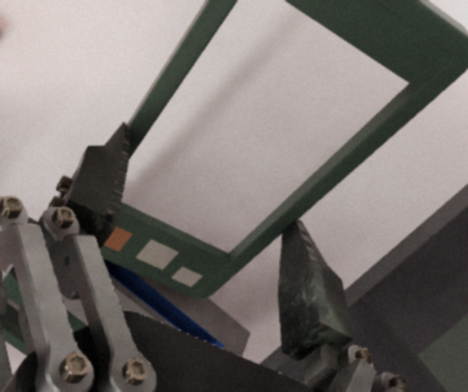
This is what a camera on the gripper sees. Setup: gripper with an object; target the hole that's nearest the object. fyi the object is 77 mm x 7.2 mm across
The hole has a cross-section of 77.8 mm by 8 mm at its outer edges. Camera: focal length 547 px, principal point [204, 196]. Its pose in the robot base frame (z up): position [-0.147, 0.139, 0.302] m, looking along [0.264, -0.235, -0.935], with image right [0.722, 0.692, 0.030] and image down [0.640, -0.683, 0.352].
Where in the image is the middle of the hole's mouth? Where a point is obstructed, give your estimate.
[156, 301]

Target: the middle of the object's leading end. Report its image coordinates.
[134, 267]

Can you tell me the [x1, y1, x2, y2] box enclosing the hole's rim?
[89, 245, 216, 354]

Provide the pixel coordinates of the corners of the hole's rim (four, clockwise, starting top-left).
[98, 245], [216, 340], [211, 354], [89, 257]

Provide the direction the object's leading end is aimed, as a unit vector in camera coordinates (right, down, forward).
[-0.51, 0.57, 0.64]

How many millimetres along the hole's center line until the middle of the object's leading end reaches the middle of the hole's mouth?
5.0 mm

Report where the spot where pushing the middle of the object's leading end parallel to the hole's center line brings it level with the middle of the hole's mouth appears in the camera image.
[129, 270]

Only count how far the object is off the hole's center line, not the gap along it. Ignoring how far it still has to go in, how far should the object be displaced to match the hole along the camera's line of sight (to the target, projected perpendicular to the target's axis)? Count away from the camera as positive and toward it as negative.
+6.1 mm

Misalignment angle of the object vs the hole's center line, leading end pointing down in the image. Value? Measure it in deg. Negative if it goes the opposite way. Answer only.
13

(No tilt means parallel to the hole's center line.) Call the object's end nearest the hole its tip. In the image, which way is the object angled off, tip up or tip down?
Tip down

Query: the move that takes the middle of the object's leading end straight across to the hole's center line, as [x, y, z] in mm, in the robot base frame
[19.6, -2.4, 3.5]

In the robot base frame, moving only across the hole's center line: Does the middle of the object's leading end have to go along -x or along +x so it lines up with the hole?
+x

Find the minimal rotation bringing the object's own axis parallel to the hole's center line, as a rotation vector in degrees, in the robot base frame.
[8, 5, -8]

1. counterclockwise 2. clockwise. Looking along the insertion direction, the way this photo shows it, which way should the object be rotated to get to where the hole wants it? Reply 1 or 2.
2

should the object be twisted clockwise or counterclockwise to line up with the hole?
clockwise
